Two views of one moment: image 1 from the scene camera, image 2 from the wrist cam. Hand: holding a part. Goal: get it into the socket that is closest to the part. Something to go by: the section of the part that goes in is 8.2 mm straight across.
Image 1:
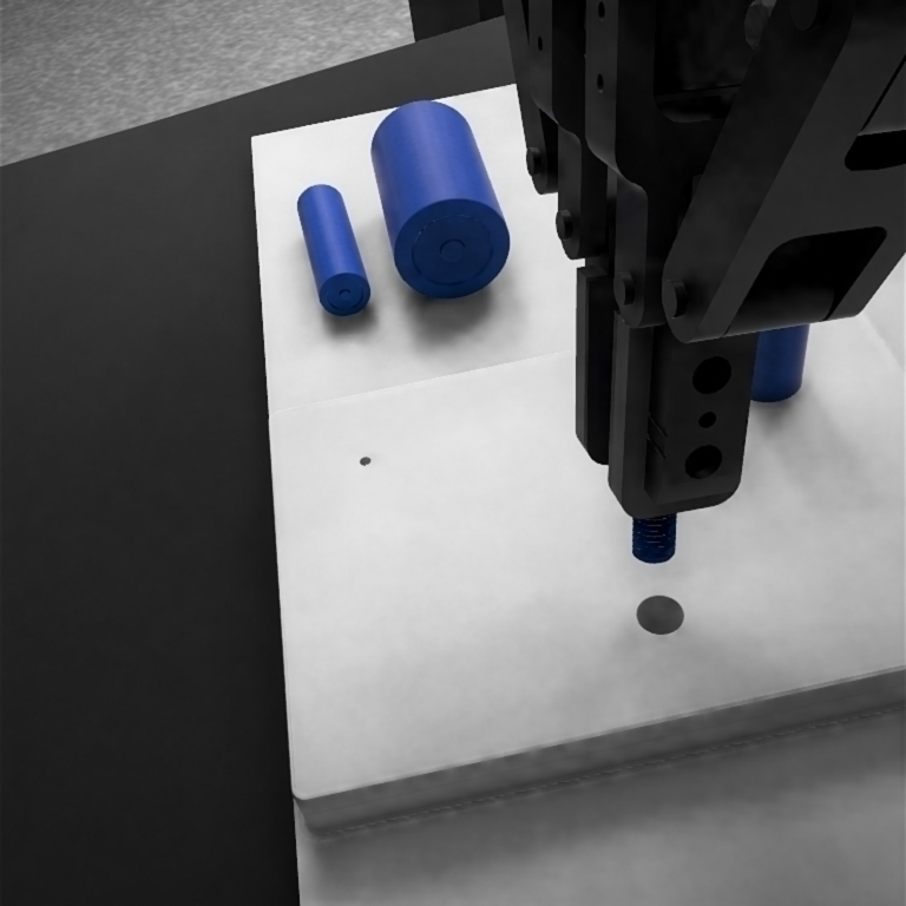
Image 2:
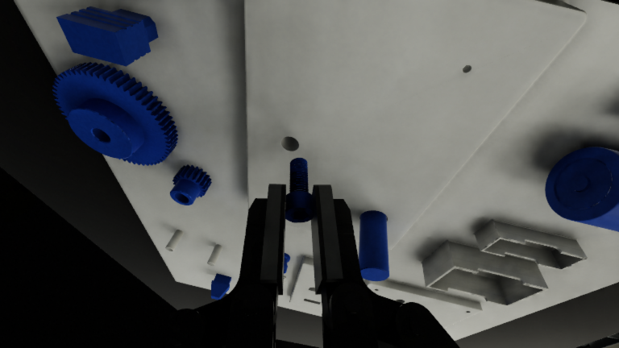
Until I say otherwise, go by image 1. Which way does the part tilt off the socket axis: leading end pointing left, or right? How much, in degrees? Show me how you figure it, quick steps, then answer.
Leading end at [653, 552]
10 mm back along its center line: [654, 510]
If it were straight, that would be at [654, 518]
The difference has a component of 0.4 px right
At about 5.42 px/mm, that's 0.4 / 5.42 = 0.1 mm
Its tail end leans asin(0.1 / 10) = 1° that way, so its leading end points left
So: Left, 1°
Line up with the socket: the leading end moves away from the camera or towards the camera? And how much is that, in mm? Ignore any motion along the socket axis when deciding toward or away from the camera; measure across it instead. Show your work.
Image 1: leading end at [653, 552], socket at [660, 614]
Image 2: leading end at [298, 163], socket at [289, 144]
Let g be the gap along the axis, d the offset away from image 1's camera, and s the offset to the right in image 1
s ≈ -1.5 mm
In image 1 it looks 11.9 mm out along the axis: 0.57 g + 0.82 d = 11.9
In image 2 it looks 6.9 mm across the axis (right is positive): 0.99 d - 0.16 s = 6.9
Solving: g = 11.2 mm, d = 6.7 mm
So: Towards, 6.7 mm
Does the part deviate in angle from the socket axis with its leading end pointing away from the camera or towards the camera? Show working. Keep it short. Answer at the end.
If it were straight, the part would be seen about 38° from end-on
It's seen about 52° from end-on
Its tail end leans 52 - 38 = 14° away from the camera, so its leading end points towards the camera
So: Towards
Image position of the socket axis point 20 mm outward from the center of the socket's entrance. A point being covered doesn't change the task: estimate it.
[661, 551]
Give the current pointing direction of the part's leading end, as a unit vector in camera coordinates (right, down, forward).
[0.08, 0.84, 0.54]
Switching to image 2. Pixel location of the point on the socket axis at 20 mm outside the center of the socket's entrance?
[279, 171]
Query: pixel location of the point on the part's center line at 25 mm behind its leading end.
[299, 208]
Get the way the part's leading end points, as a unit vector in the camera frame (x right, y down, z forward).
[-0.04, -0.78, 0.62]
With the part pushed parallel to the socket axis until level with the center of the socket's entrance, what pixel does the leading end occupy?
[303, 148]
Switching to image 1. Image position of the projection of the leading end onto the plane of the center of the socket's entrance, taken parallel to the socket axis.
[653, 586]
